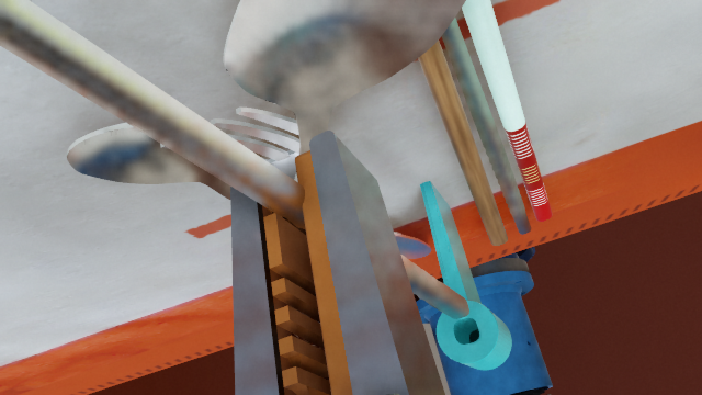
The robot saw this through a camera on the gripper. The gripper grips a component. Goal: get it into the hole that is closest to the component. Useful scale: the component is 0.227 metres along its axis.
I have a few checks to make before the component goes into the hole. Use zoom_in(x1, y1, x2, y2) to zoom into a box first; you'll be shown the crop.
zoom_in(410, 270, 520, 380)
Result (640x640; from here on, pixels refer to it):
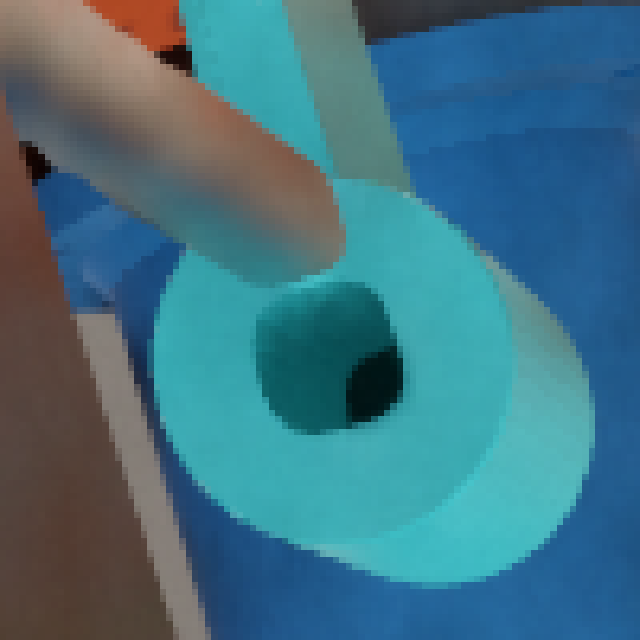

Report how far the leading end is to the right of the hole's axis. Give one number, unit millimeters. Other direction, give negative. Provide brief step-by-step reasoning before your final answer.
Leading end at (288, 227), hole at (328, 357)
Gap along the axis ≈ 21.6 mm
Pushed straight in, it lands at (377, 292)
Its miss has a component of 53.2 px to the right
Scale that way ≈ 19.86 px/mm
Offset = 53.2 / 19.86 = 2.7 mm
Final answer: 2.7

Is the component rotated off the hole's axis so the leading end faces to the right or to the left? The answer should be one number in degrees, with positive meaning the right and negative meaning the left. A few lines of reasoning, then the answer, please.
Leading end at (288, 227)
30 mm back along its center line: (93, 100)
If it were straight, that would be at (127, 110)
The difference has a component of 33.2 px to the left
At about 25.44 px/mm, that's 33.2 / 25.44 = 1.3 mm
Its tail end leans asin(1.3 / 30) = 2° that way, so its leading end points to the right
Final answer: 2

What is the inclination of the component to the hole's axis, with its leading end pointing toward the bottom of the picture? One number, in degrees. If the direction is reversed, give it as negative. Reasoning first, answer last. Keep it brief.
Leading end at (288, 227)
30 mm back along its center line: (93, 100)
If it were straight, that would be at (127, 110)
The difference has a component of 11.9 px toward the top of the picture
At about 25.82 px/mm, that's 11.9 / 25.82 = 0.5 mm
Its tail end leans asin(0.5 / 30) = 1° that way, so its leading end points toward the bottom of the picture
Final answer: 1

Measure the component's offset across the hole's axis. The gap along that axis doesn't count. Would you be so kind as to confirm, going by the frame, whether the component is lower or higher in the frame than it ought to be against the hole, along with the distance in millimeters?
Higher, 3.1 mm

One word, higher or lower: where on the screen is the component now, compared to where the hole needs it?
higher

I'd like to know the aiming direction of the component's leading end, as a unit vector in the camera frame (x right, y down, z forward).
[0.39, 0.31, 0.87]
